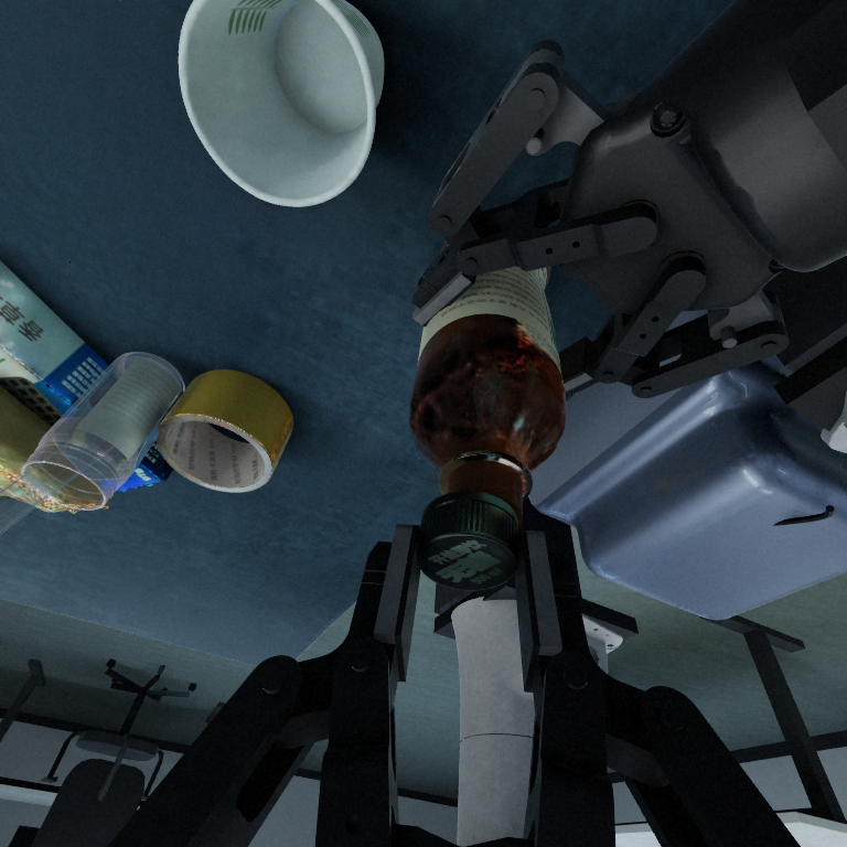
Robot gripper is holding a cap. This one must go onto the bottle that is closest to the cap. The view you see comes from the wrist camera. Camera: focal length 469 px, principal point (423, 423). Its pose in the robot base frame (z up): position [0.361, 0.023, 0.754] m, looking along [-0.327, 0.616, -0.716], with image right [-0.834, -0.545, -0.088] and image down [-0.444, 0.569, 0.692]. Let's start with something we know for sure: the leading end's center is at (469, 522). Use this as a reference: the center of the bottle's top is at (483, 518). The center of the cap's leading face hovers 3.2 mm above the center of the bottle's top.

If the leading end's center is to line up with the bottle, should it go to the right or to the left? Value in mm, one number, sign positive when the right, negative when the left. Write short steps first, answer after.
Leading end at (469, 522), bottle at (483, 518)
Gap along the axis ≈ 3.2 mm
Pushed straight on, it lands at (469, 514)
Its miss has a component of 14.5 px to the left
Scale that way ≈ 3.07 px/mm
Offset = 14.5 / 3.07 = 4.7 mm
Final answer: 4.7

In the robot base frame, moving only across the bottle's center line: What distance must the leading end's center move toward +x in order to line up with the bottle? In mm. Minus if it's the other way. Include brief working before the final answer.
Move to the right ≈ 4.7 mm, along [-0.79, -0.61, 0.00]
Move away from the viewer ≈ 2.1 mm, along [-0.61, 0.79, 0.00]
x: 4.7 × -0.79 + 2.1 × -0.61 = -5.0 mm
Final answer: -5.0

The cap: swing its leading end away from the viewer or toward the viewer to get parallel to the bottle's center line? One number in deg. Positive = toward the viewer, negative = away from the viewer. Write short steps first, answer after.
Leading end at (469, 522)
10 mm back along its center line: (468, 548)
If it were straight, that would be at (468, 549)
The difference has a component of 1.2 px toward the viewer
At about 1.76 px/mm, that's 1.2 / 1.76 = 0.7 mm
Its rear end leans asin(0.7 / 10) = 4° that way, so its leading end points away from the viewer
Final answer: 4

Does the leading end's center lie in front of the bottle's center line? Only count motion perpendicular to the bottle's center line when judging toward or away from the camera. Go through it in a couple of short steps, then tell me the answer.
Leading end at (469, 522), bottle at (483, 518)
Gap along the axis ≈ 3.2 mm
Pushed straight on, it lands at (469, 514)
Its miss has a component of 3.7 px toward the viewer
Scale that way ≈ 1.79 px/mm
Offset = 3.7 / 1.79 = 2.1 mm
Final answer: yes

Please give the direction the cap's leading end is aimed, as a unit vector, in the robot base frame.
[-0.04, 0.06, -1.00]

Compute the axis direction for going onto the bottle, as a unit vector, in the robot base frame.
[0.00, 0.00, -1.00]

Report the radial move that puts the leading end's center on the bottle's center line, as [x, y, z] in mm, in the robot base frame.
[-5.0, -1.2, 0.0]
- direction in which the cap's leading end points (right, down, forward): [0.09, -0.64, 0.76]
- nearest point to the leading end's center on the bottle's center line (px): (483, 526)
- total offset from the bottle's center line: 5.1 mm
